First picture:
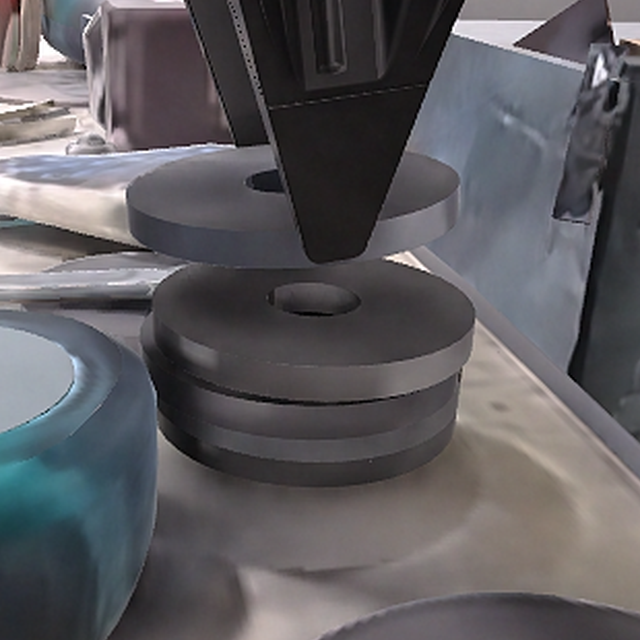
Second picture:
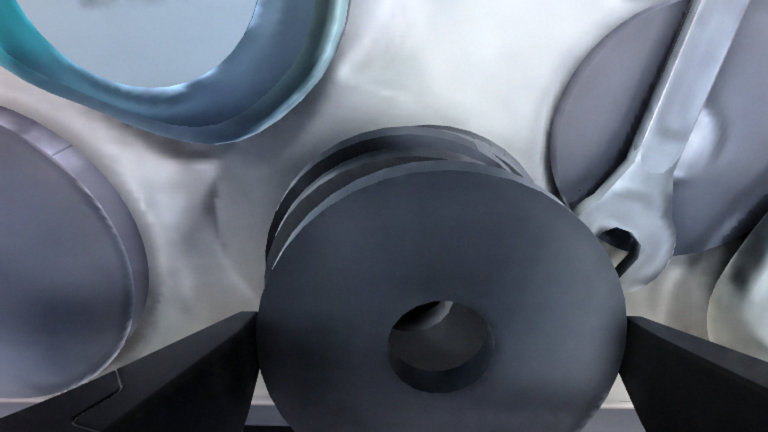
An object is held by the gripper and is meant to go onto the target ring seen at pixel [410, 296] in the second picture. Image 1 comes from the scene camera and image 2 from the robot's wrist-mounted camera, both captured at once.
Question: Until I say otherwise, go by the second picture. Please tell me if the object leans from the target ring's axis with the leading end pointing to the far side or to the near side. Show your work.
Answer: Leading end at (436, 328)
10 mm back along its center line: (441, 356)
If it were straight, that would be at (441, 359)
The difference has a component of 3.3 px to the near side
At about 4.04 px/mm, that's 3.3 / 4.04 = 0.8 mm
Its back end leans asin(0.8 / 10) = 5° that way, so its leading end points to the far side
Answer: far side
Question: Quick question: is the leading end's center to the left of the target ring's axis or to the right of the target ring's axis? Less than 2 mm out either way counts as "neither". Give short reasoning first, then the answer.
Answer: Leading end at (436, 328), target ring at (410, 296)
Gap along the axis ≈ 19.4 mm
Pushed straight on, it lands at (429, 281)
Its miss has a component of 20.6 px right
Scale that way ≈ 3.98 px/mm
Offset = 20.6 / 3.98 = 5.2 mm
Answer: right
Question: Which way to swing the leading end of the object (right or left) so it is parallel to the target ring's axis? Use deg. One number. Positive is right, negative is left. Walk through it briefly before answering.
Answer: Leading end at (436, 328)
10 mm back along its center line: (441, 356)
If it were straight, that would be at (441, 359)
The difference has a component of 0.6 px right
At about 5.09 px/mm, that's 0.6 / 5.09 = 0.1 mm
Its back end leans asin(0.1 / 10) = 1° that way, so its leading end points left
Answer: 1
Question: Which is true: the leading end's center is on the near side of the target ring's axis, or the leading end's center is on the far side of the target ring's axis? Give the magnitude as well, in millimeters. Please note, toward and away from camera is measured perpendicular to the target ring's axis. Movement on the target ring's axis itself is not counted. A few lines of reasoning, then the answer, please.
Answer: The second picture: leading end at (436, 328), target ring at (410, 296)
The first picture: leading end at (293, 212), target ring at (313, 298)
Let g be the gap along the axis, d the offset away from the second picture's camera, and s the offset to the right in the second picture
s ≈ 5.2 mm
In the second picture it looks 7.2 mm out along the axis: 0.55 g + 0.84 d - 0.03 s = 7.2
In the first picture it looks 19.3 mm out along the axis: 0.93 g + 0.13 d + 0.33 s = 19.3
Solving: g = 19.5 mm, d = -4.0 mm
Answer: near side, 4.0 mm
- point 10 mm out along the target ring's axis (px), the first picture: (316, 257)
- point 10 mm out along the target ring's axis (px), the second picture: (412, 320)
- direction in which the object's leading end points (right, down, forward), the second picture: [0.00, -0.33, 0.94]
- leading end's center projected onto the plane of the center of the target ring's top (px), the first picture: (290, 292)
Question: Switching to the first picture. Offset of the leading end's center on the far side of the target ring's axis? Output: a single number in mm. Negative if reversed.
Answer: 3.4
